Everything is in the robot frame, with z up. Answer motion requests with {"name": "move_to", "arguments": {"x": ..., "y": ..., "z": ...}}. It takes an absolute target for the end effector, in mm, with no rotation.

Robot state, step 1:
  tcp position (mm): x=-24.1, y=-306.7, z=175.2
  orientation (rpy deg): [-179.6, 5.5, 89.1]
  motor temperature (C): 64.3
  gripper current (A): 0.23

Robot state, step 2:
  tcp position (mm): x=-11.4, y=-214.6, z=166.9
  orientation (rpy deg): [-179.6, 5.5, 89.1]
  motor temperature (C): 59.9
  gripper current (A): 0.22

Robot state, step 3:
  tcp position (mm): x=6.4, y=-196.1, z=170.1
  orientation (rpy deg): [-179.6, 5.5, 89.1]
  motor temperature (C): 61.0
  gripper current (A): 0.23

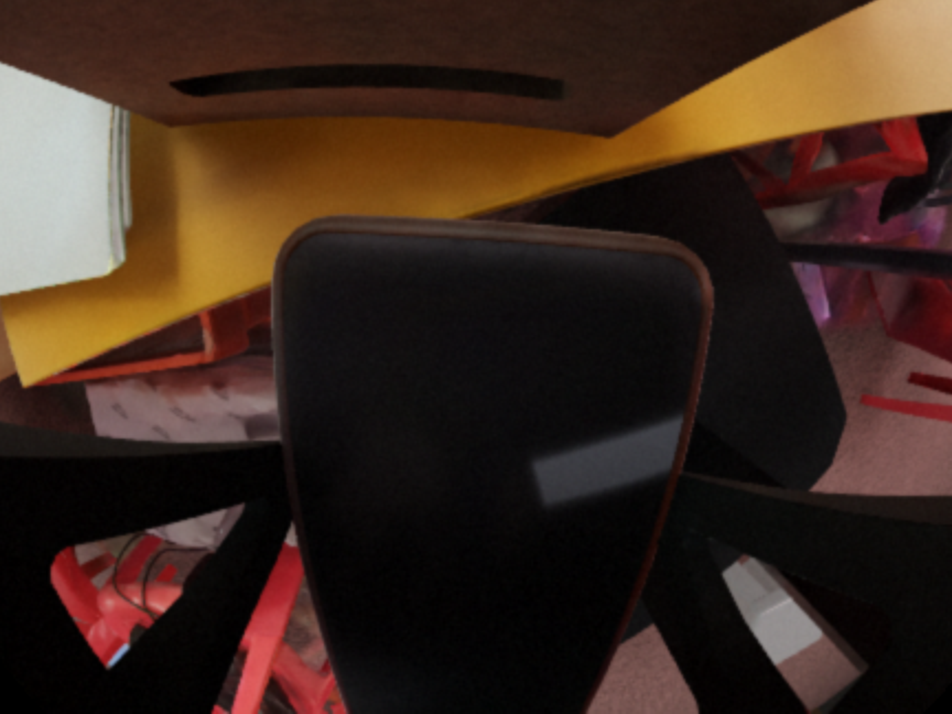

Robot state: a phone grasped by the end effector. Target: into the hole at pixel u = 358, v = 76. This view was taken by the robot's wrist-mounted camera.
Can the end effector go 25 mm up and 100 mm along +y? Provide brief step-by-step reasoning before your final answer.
Now at x=6.4, y=-196.1, z=170.1
Move by x=0.0, y=100.0, z=25.0
x: 6.4 + 0.0 = 6.4
y: -196.1 + 100.0 = -96.1
z: 170.1 + 25.0 = 195.1
So: {"name": "move_to", "arguments": {"x": 6.4, "y": -96.1, "z": 195.1}}
